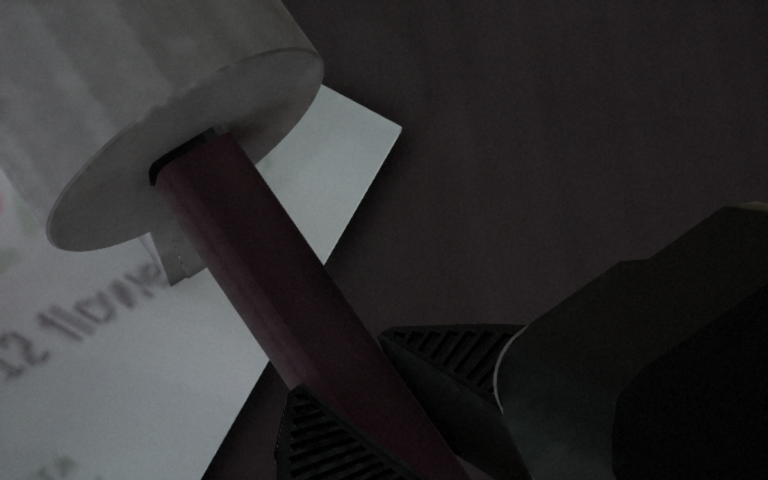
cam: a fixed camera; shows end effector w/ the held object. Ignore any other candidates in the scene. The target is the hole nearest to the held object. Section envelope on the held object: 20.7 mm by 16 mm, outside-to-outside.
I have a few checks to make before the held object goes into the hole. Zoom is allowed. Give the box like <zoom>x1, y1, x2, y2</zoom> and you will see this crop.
<zoom>10, 40, 430, 460</zoom>
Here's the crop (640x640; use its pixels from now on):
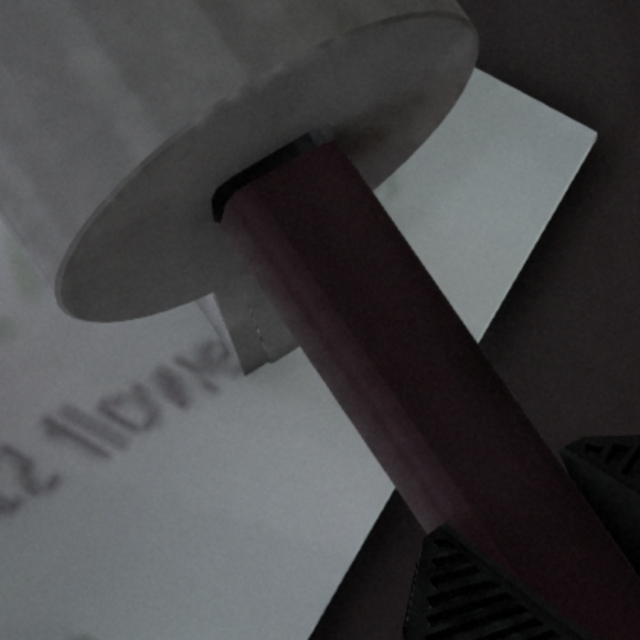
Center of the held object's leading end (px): [279, 185]
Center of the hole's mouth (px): [273, 174]
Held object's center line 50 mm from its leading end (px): [460, 449]
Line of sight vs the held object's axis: 73.0°
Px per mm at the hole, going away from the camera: 2.1
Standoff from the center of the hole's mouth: 0.2 cm
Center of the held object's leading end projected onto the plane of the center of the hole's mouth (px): [271, 173]
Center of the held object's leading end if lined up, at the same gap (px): [281, 185]
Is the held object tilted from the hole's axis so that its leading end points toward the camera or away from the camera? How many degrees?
Toward, 1.5°
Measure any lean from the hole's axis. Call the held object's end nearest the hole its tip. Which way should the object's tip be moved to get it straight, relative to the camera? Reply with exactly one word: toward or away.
away
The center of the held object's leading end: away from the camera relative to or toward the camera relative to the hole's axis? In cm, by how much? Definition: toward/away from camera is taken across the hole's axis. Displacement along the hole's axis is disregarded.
Toward, 0.1 cm
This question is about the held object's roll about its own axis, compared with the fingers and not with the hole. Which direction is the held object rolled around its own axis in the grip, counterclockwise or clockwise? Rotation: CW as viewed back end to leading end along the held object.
Clockwise
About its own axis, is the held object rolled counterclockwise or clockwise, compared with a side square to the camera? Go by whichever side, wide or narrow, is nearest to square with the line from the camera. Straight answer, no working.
Clockwise
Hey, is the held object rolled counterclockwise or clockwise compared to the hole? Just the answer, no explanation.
Clockwise
